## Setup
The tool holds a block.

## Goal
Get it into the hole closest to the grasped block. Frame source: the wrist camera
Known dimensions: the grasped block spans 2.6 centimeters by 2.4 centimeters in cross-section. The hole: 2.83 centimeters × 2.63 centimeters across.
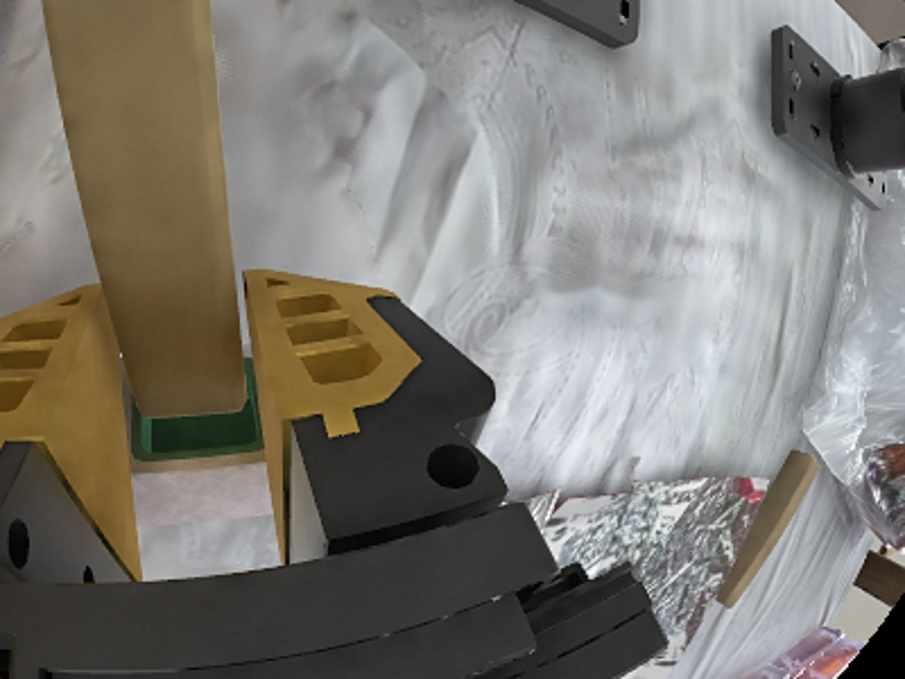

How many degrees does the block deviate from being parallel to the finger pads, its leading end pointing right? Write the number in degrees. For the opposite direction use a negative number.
0
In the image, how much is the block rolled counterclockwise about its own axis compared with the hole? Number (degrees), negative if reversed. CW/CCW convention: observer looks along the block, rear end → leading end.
-2
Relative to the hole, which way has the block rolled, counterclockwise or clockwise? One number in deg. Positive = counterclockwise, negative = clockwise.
-2
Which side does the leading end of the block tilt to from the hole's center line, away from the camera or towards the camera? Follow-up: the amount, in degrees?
2° towards
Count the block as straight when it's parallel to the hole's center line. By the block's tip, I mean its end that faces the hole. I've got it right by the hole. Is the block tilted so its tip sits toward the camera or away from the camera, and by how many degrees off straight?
Tip toward the camera, 2°
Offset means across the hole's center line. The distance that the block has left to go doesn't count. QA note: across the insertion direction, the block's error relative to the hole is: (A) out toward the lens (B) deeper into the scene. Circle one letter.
B
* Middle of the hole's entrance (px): (197, 406)
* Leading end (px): (193, 382)
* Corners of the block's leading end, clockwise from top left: (146, 353), (238, 346), (246, 414), (141, 421)
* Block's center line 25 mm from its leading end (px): (179, 309)
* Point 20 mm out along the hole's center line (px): (187, 354)
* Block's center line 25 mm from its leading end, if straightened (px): (179, 311)
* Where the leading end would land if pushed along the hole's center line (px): (195, 395)
